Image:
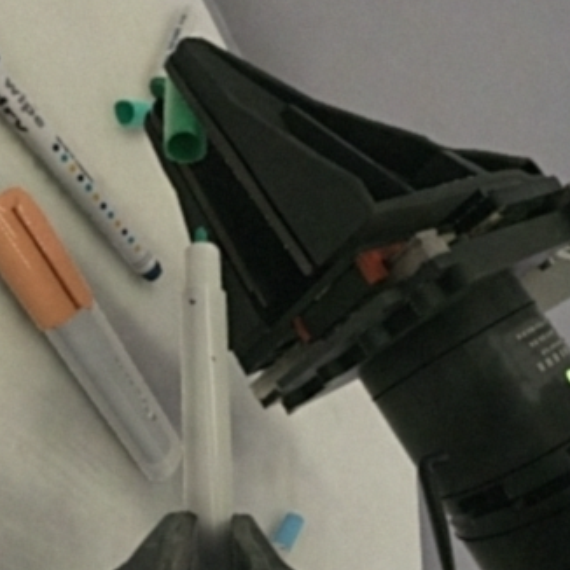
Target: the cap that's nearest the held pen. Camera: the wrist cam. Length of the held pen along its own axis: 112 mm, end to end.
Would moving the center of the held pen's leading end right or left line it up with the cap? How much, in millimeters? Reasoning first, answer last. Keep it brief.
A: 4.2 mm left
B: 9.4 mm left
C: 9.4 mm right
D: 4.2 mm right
Leading end at (200, 228), cap at (184, 147)
Gap along the axis ≈ 28.7 mm
Pushed straight in, it lands at (199, 152)
Its miss has a component of 14.6 px right
Scale that way ≈ 3.5 px/mm
Offset = 14.6 / 3.5 = 4.2 mm
Answer: A
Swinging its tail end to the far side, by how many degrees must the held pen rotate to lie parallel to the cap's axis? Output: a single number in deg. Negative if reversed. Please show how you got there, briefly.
If it were straight, the held pen would be seen about 46° from end-on
It's seen about 62° from end-on
Its tail end leans 62 - 46 = 16° to the far side, so its leading end points to the near side
Answer: -16
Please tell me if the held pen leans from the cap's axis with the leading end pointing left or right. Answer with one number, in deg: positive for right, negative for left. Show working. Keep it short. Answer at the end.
Leading end at (200, 228)
50 mm back along its center line: (206, 412)
If it were straight, that would be at (202, 393)
The difference has a component of 4.4 px right
At about 4.17 px/mm, that's 4.4 / 4.17 = 1.1 mm
Its tail end leans asin(1.1 / 50) = 1° that way, so its leading end points left
Answer: -1
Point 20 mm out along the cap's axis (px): (184, 198)
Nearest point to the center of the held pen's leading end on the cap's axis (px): (184, 223)
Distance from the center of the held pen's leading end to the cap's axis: 4.5 mm
